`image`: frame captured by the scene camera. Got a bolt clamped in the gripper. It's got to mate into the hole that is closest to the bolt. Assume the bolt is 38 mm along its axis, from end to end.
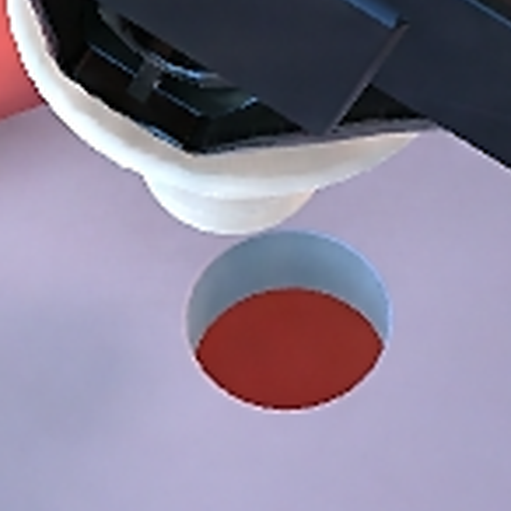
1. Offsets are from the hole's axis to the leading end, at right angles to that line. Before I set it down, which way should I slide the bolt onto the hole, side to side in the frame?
Right
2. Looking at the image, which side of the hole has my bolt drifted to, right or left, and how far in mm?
Left, 3 mm
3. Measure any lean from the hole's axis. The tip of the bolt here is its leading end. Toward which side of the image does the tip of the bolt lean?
Left
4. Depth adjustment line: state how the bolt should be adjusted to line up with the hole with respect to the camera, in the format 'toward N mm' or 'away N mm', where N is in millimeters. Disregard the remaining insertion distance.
toward 4 mm
